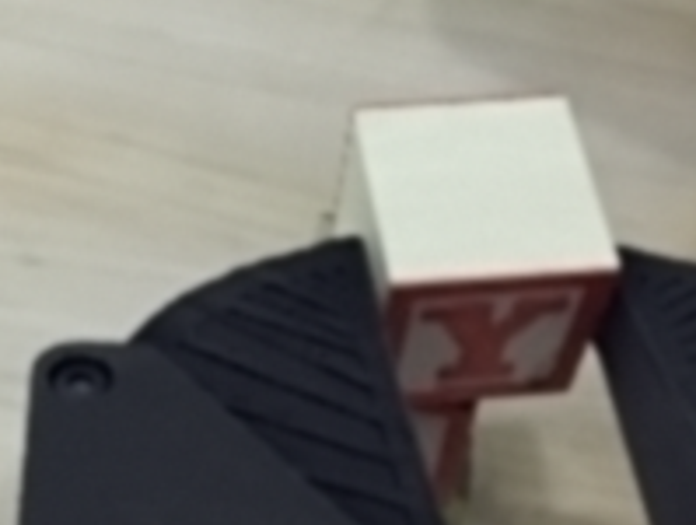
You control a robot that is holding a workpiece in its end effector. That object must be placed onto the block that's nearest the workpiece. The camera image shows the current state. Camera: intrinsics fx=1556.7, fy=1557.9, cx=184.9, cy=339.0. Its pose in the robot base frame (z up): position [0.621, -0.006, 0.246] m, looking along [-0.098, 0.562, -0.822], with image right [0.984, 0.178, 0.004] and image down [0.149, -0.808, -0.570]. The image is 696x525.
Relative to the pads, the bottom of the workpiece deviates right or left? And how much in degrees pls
right, 0.1°

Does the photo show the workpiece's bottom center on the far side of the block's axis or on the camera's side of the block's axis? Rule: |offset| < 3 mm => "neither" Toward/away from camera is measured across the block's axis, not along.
neither

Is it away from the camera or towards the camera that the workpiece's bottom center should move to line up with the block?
away

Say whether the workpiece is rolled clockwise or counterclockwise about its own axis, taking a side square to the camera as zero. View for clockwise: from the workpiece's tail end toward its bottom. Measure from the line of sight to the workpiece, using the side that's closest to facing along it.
counterclockwise

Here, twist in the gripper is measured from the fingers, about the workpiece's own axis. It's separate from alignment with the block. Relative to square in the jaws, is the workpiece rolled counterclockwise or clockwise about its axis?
counterclockwise

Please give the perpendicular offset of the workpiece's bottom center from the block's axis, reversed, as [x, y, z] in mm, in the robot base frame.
[-7.1, 2.9, 0.0]

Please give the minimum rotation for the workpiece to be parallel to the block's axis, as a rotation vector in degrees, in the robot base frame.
[-1, -1, 0]

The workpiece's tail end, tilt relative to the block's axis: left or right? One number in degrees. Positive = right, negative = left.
1.2

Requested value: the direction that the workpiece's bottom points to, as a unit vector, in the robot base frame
[-0.02, 0.01, -1.00]

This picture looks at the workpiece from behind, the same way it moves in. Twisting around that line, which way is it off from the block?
Counterclockwise.

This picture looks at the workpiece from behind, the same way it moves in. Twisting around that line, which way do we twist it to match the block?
Clockwise.

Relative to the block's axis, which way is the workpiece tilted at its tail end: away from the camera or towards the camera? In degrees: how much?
towards, 0.6°

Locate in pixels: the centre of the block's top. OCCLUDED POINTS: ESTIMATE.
[395, 307]

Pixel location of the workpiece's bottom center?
[445, 313]

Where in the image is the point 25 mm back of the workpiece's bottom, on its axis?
[476, 204]

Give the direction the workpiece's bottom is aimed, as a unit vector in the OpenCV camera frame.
[-0.02, 0.56, 0.83]

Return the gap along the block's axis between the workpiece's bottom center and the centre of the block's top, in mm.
4 mm

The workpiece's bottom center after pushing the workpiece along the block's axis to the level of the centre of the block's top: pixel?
[441, 329]

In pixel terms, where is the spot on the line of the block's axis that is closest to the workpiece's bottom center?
[398, 290]
